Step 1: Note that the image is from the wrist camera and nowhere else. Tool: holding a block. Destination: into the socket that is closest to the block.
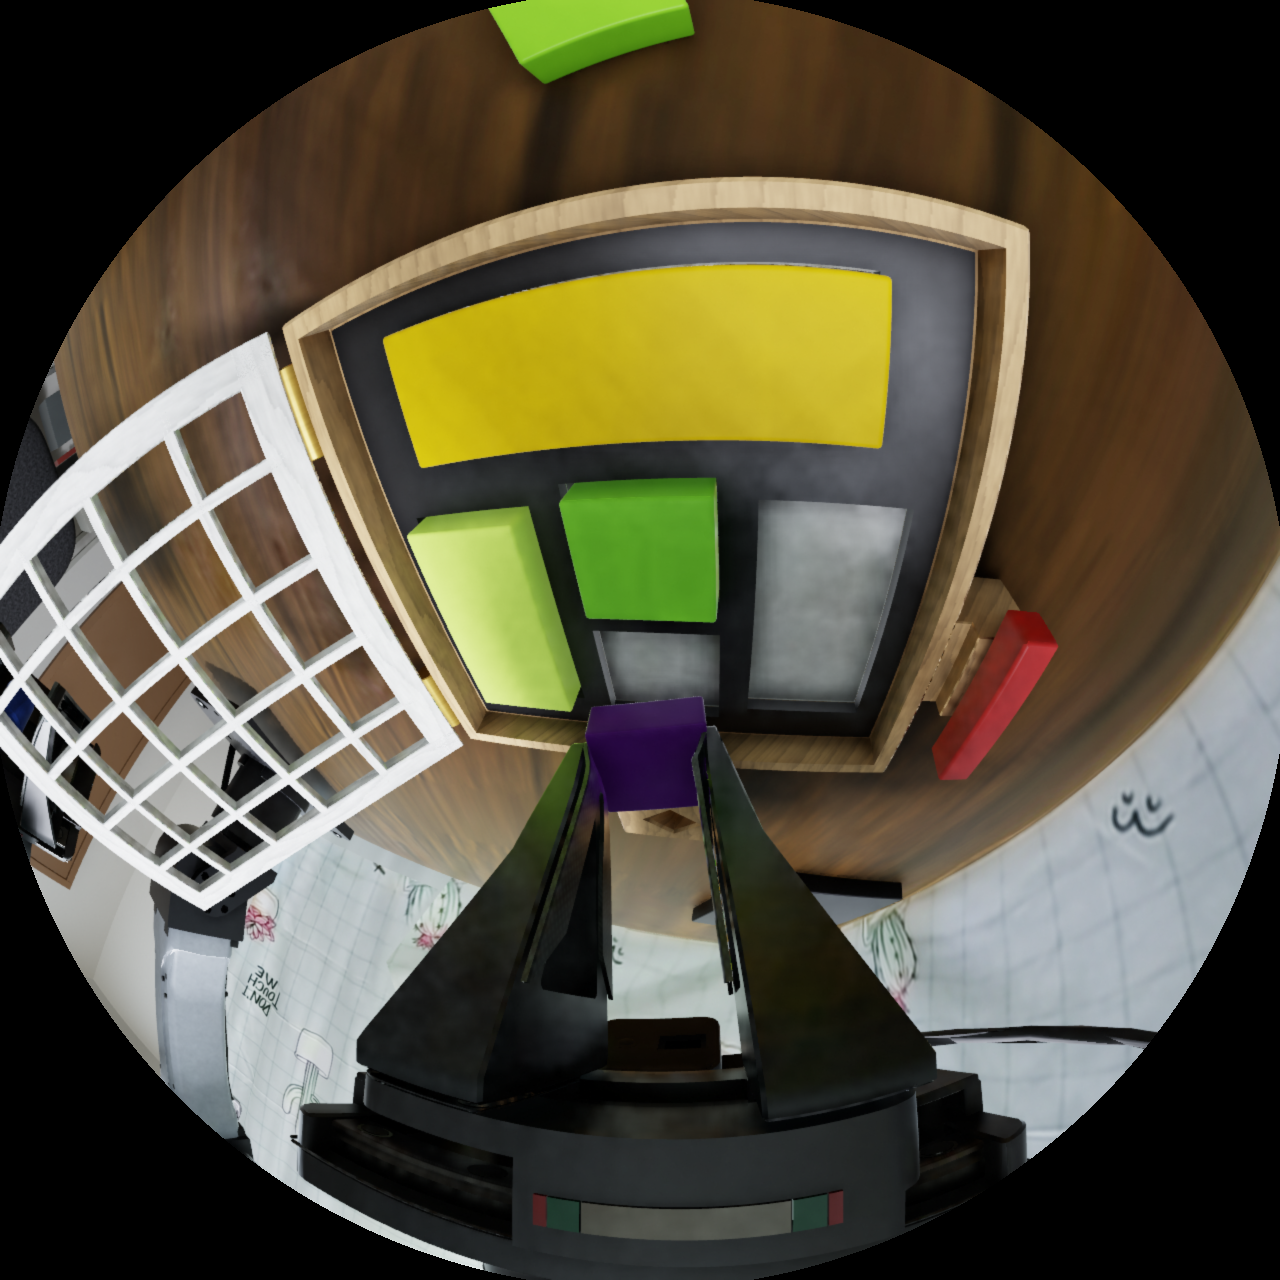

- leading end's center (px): [653, 743]
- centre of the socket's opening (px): [660, 677]
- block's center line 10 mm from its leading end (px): [652, 770]
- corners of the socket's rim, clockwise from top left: [591, 630], [720, 634], [719, 717], [612, 709]
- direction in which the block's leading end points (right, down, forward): [0.05, -0.47, 0.88]
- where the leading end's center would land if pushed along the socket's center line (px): [660, 708]
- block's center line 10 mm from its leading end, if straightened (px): [646, 776]
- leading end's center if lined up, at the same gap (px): [652, 712]
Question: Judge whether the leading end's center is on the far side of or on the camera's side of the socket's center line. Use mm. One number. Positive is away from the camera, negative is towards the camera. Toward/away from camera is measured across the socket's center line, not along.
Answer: 13
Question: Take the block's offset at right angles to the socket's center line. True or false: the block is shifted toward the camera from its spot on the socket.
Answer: False
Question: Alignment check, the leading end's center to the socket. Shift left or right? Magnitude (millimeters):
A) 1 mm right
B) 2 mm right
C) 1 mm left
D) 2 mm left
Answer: D
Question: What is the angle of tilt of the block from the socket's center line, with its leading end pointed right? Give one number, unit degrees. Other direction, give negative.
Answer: -6
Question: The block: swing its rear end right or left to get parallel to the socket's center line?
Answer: left
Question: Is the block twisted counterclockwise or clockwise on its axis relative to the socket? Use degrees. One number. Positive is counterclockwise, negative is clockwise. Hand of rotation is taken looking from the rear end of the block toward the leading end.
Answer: 4
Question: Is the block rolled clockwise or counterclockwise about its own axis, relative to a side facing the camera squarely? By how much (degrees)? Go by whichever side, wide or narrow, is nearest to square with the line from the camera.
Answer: counterclockwise, 9 degrees
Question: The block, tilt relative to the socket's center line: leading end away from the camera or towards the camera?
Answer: away
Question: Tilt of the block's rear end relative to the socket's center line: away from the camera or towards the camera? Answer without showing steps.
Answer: towards
